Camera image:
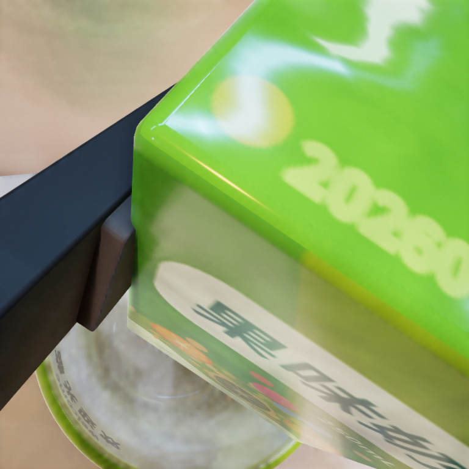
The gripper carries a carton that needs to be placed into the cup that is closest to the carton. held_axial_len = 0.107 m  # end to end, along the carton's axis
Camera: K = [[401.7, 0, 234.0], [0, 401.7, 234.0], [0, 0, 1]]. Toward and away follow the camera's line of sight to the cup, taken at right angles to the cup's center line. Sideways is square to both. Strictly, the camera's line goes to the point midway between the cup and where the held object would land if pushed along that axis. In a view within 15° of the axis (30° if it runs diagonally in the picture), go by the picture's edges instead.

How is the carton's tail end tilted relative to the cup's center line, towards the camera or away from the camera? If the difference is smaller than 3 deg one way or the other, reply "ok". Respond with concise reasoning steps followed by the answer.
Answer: Leading end at (244,327)
50 mm back along its center line: (306,299)
If it were straight, that would be at (322,294)
The difference has a component of 15.5 px towards the camera
At about 3.85 px/mm, that's 15.5 / 3.85 = 4.0 mm
Its tail end leans asin(4.0 / 50) = 5° that way, so its leading end points away from the camera
=> Towards
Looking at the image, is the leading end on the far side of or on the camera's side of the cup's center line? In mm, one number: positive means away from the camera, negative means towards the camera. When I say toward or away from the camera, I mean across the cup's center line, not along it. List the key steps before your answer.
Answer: Leading end at (244,327), cup at (207,311)
Gap along the axis ≈ 8.7 mm
Pushed straight in, it lands at (236,331)
Its miss has a component of 16.5 px away from the camera
Scale that way ≈ 2.72 px/mm
Offset = 16.5 / 2.72 = 6.1 mm
=> 6.1
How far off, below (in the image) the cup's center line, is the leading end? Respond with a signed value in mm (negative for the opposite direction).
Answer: 10.8
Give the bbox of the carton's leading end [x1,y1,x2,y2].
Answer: [124, 225, 349, 442]
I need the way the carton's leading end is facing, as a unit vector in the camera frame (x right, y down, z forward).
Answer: [-0.25, 0.33, 0.91]
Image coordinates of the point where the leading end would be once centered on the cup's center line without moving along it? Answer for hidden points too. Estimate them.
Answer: (214,306)
